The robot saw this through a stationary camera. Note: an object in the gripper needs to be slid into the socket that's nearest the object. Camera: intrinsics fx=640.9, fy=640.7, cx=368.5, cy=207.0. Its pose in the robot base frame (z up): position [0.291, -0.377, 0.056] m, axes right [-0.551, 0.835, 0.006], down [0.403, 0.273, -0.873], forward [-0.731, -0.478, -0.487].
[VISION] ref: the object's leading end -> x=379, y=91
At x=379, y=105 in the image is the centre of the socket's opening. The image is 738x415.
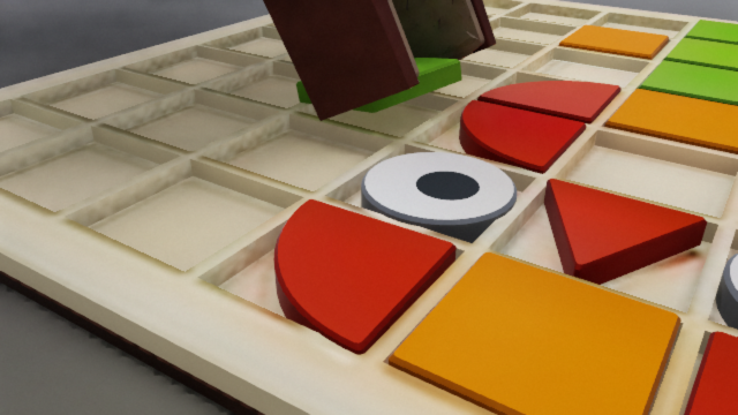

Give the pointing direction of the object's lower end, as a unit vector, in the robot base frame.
[0.00, 0.19, -0.98]
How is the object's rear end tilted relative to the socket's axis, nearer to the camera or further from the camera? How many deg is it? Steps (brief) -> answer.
If it were straight, the object would be seen about 71° from end-on
It's seen about 77° from end-on
Its rear end leans 77 - 71 = 6° further from the camera, so its lower end points nearer to the camera
So: further, 6°
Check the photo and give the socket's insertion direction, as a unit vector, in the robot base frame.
[0.00, 0.00, -1.00]
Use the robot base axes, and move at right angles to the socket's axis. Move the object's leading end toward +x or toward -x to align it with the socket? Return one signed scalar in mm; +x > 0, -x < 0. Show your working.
Move to the right ≈ 0.0 mm, along [-0.53, 0.85, 0.00]
Move further from the camera ≈ 0.4 mm, along [-0.85, -0.53, 0.00]
x: 0.0 × -0.53 + 0.4 × -0.85 = -0.3 mm
So: -0.3
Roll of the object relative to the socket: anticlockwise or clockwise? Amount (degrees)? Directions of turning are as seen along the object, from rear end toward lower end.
clockwise, 16°
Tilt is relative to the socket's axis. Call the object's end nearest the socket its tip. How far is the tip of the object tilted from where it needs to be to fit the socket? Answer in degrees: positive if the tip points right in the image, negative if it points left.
+9°
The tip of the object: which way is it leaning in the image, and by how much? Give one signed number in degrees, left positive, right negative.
-9°
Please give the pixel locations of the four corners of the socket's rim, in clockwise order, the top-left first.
x=295, y=110, x=362, y=79, x=459, y=100, x=400, y=137
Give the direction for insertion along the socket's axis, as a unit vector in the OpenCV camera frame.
[-0.01, 0.87, 0.49]
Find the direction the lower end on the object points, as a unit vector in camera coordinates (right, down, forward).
[0.15, 0.91, 0.38]
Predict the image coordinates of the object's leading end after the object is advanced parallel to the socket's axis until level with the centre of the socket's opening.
x=379, y=106
